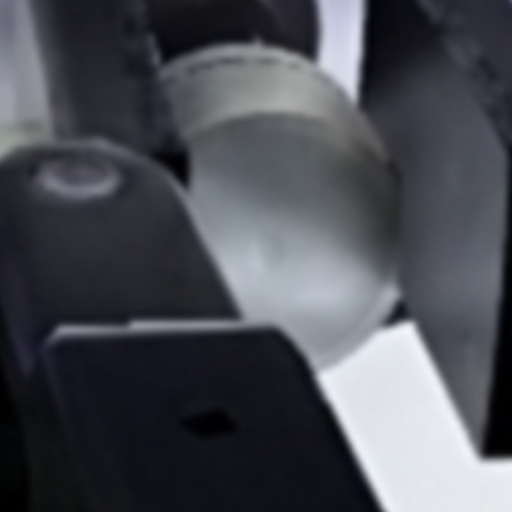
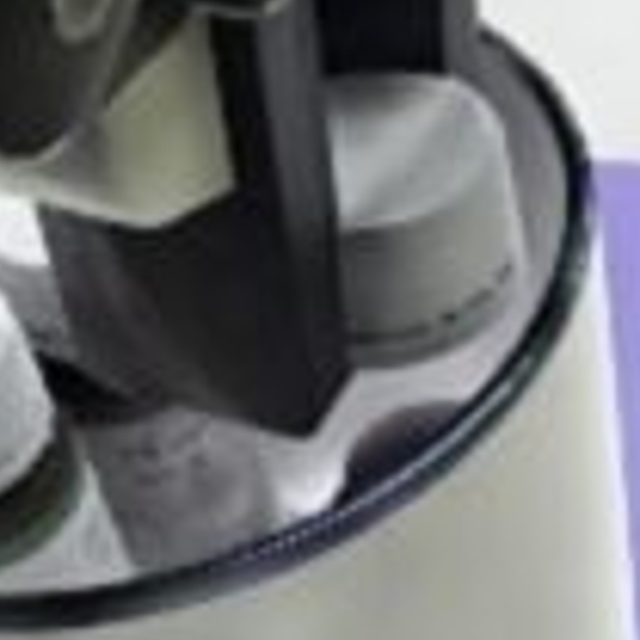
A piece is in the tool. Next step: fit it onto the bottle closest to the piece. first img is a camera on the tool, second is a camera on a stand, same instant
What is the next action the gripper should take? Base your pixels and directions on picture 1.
Swing the piece's back end 3° left, pivoting on its leading end. Then guide it straight on.
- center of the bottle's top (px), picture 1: (199, 78)
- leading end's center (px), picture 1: (232, 180)
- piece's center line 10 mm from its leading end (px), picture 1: (257, 233)
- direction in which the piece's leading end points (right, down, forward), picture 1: [-0.06, -0.32, 0.95]
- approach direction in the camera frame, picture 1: [-0.02, -0.35, 0.94]
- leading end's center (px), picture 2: (388, 281)
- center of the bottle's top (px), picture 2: (433, 465)
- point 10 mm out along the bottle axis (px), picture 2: (416, 387)
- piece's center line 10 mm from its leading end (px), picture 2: (366, 180)
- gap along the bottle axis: 22 mm
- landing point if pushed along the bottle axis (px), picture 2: (428, 466)
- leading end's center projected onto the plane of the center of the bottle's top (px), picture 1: (196, 74)
